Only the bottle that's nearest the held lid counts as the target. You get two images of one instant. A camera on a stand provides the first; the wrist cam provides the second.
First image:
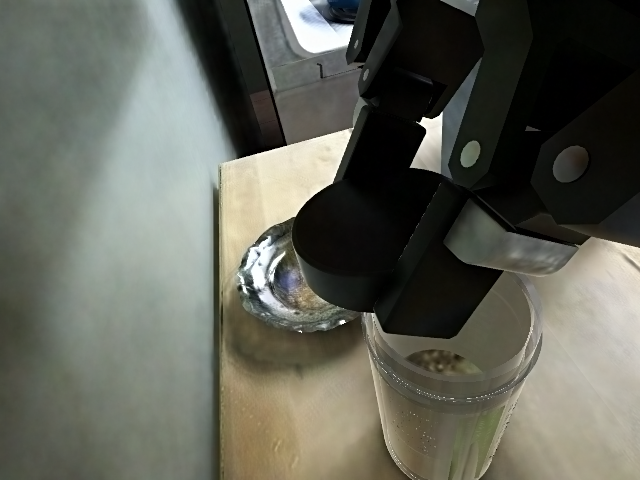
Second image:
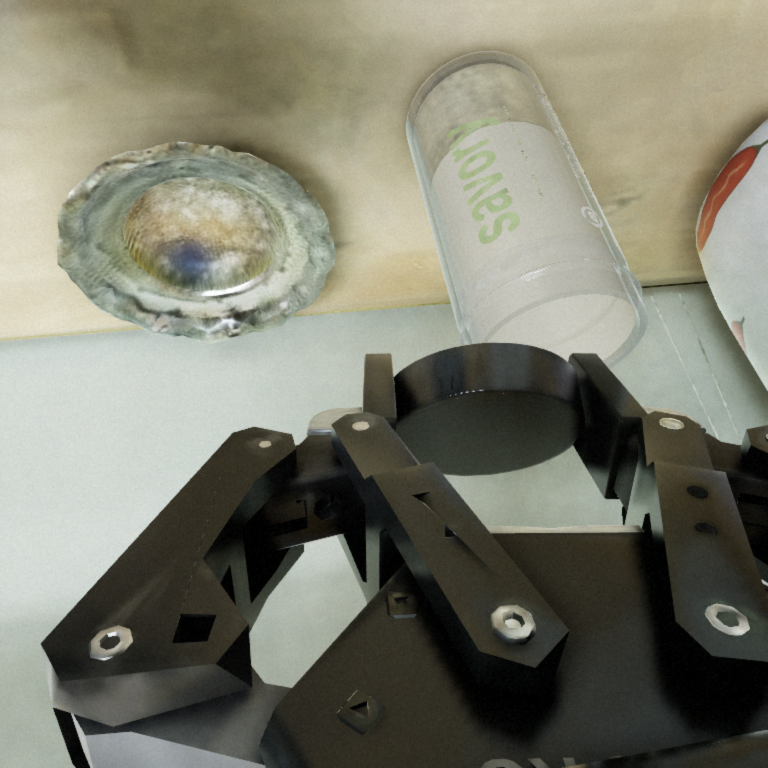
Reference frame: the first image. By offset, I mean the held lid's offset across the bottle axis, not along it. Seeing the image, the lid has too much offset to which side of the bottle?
The left
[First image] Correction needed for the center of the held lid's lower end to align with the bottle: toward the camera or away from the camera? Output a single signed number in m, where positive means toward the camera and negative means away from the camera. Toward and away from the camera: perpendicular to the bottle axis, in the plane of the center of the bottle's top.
0.0151
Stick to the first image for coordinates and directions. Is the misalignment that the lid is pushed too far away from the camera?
Yes
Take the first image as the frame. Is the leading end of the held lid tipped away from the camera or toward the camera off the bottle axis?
Toward
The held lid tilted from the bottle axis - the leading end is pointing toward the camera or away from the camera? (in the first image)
Toward
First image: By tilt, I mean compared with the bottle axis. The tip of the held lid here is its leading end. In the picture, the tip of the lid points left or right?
right
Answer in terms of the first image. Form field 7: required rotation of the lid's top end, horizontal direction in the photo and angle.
Right, 4°
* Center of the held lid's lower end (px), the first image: [383, 247]
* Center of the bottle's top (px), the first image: [447, 300]
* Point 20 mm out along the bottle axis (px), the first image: [452, 250]
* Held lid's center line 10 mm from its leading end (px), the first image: [378, 220]
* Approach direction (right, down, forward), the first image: [0.18, 0.70, 0.69]
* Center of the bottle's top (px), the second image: [558, 347]
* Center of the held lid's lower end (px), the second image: [479, 395]
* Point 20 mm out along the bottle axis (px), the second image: [582, 414]
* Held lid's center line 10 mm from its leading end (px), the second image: [483, 429]
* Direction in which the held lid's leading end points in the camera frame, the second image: [-0.03, -0.86, 0.51]
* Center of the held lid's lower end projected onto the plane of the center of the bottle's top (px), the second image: [474, 379]
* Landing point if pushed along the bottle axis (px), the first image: [384, 258]
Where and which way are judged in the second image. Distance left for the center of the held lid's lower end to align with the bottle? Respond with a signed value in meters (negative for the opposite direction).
-0.0229
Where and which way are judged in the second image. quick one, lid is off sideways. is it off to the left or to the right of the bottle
to the left
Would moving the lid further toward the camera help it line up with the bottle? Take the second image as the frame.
Yes
